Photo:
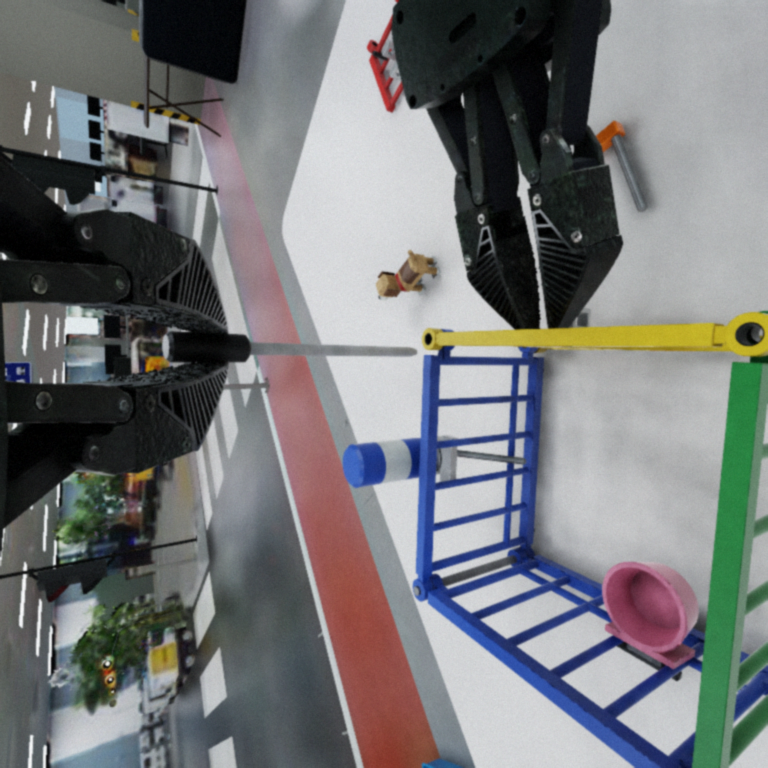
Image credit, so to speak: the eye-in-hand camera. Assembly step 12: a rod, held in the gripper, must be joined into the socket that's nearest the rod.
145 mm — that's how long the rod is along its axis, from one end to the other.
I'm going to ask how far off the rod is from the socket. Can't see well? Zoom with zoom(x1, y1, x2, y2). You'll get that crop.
zoom(360, 280, 460, 380)
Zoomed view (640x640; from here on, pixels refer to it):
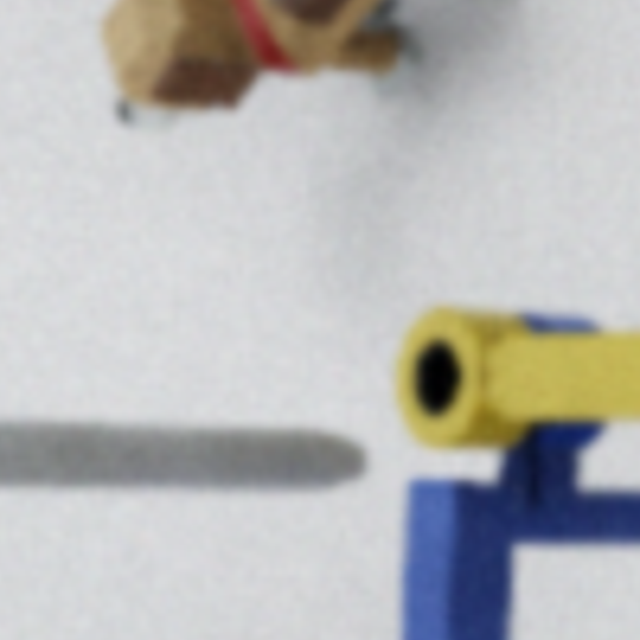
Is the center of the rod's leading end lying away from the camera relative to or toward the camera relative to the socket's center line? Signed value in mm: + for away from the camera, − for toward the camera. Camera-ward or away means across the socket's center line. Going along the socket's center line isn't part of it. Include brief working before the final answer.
Leading end at (355, 461), socket at (436, 377)
Gap along the axis ≈ 8.5 mm
Pushed straight in, it lands at (424, 463)
Its miss has a component of 8.3 px away from the camera
Scale that way ≈ 6.17 px/mm
Offset = 8.3 / 6.17 = 1.3 mm
So: 1.3
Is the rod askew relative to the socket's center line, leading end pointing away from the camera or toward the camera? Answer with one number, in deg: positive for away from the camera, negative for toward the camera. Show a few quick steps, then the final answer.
Leading end at (355, 461)
30 mm back along its center line: (119, 456)
If it were straight, that would be at (91, 455)
The difference has a component of 25.3 px toward the camera
At about 5.63 px/mm, that's 25.3 / 5.63 = 4.5 mm
Its rear end leans asin(4.5 / 30) = 9° that way, so its leading end points away from the camera
So: 9
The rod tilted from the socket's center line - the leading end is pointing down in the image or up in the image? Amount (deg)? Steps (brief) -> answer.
Leading end at (355, 461)
30 mm back along its center line: (119, 456)
If it were straight, that would be at (91, 455)
The difference has a component of 0.7 px up in the image
At about 10.95 px/mm, that's 0.7 / 10.95 = 0.1 mm
Its rear end leans asin(0.1 / 30) = 0° that way
So: 0°
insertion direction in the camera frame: [0.85, -0.02, 0.53]
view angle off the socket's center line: 52°
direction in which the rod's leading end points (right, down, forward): [0.76, -0.03, 0.65]
